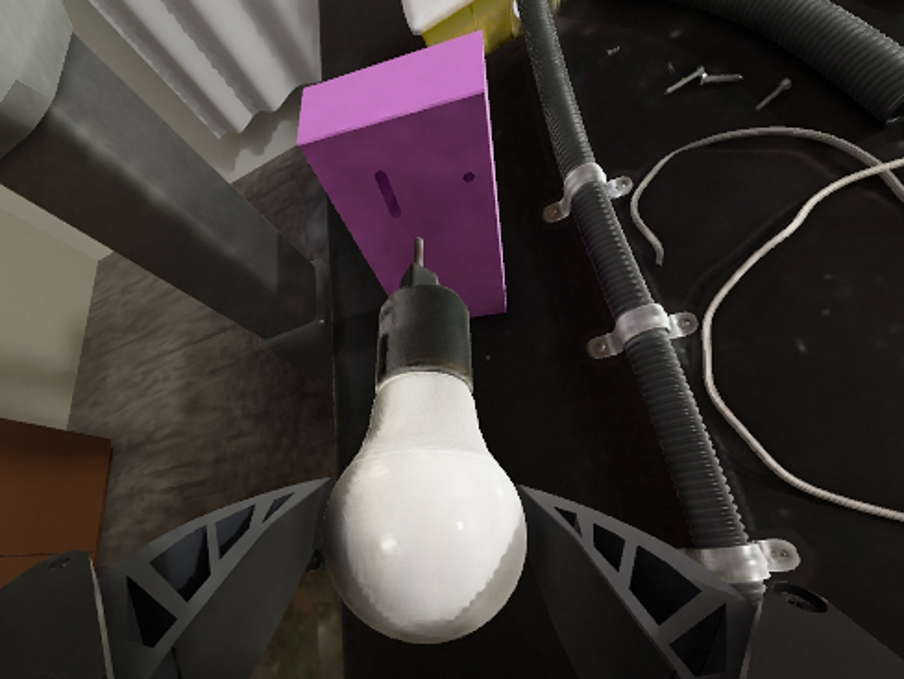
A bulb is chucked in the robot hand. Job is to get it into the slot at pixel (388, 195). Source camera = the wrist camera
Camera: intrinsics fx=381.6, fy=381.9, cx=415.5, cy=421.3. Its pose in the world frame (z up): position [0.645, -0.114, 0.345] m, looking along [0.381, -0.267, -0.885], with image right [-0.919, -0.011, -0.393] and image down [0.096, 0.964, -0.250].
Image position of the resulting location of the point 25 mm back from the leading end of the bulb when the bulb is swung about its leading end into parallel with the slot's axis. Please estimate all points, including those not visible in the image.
(424, 312)
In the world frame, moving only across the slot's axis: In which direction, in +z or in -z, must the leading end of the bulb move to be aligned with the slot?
+z
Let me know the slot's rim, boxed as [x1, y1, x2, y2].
[375, 170, 401, 217]
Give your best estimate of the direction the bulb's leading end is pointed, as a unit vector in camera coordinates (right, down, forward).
[0.01, -0.91, 0.41]
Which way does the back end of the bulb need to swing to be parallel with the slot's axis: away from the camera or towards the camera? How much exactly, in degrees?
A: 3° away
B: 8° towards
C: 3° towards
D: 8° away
D
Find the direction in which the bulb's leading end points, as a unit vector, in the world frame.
[0.06, -0.99, -0.13]
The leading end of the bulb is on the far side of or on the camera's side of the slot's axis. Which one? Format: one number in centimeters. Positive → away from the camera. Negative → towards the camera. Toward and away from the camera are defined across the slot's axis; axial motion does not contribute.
0.49
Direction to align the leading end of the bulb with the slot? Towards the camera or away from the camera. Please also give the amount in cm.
0.49 cm towards
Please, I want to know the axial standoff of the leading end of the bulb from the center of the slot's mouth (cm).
2.66
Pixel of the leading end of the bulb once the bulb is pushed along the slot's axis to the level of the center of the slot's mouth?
(424, 206)
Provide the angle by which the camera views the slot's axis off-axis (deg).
44
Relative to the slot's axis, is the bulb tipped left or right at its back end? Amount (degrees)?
0°
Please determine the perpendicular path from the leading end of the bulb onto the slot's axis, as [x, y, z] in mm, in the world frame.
[11.7, 0.0, 11.0]
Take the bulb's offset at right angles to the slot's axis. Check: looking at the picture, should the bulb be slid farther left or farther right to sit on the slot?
Farther left
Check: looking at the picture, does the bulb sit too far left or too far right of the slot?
Too far right
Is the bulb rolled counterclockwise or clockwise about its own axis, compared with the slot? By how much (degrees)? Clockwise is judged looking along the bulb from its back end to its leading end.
0°
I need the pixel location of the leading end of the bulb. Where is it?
(424, 259)
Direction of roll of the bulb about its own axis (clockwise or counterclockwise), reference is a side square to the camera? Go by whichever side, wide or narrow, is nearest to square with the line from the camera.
Counterclockwise
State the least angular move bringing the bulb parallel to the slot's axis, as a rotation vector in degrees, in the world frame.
[-8, 0, -4]
